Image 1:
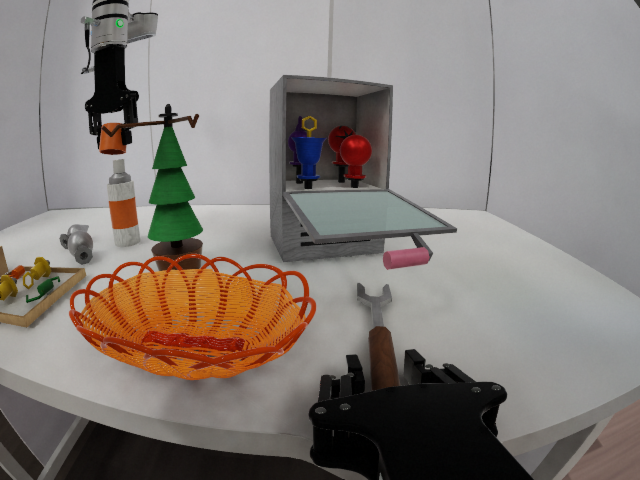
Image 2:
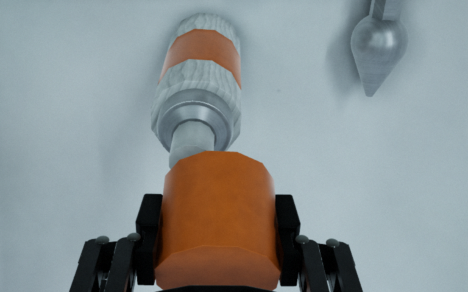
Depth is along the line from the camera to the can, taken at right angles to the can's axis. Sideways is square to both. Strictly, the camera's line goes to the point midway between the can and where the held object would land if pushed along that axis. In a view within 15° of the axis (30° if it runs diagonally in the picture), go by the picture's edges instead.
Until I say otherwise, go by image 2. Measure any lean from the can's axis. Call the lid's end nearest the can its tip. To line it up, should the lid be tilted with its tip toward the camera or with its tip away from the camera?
Tilt it 14° with its tip away from the camera.
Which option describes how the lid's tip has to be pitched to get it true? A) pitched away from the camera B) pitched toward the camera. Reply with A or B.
A
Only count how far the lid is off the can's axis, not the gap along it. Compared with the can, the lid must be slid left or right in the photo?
Left
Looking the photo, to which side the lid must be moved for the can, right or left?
Left
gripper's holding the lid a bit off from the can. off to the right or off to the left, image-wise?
to the right
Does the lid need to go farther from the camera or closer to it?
Closer to the camera, by 1 mm.
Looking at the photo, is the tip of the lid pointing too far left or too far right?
It's pointing too far left.
